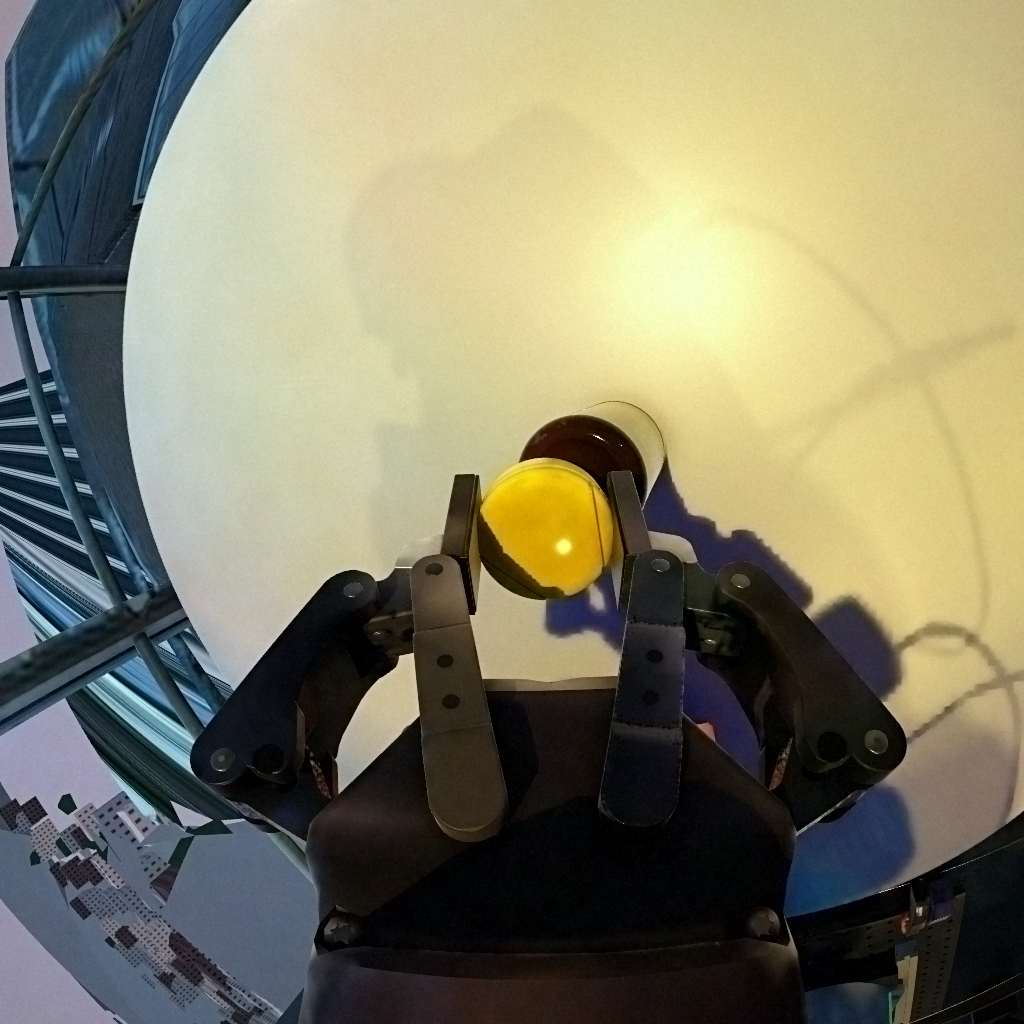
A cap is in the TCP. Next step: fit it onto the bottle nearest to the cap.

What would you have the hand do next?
Swing the cap's back end 17° left, pivoting on its leading end. Move the cap 0.0021 m right and 0.0044 m up in the image. Then slide it straight on.
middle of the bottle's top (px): (561, 499)
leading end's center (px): (545, 521)
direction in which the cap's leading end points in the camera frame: [0.06, -0.28, 0.96]
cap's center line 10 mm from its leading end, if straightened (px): (534, 530)
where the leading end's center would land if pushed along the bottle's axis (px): (555, 511)
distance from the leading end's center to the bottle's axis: 0.0049 m
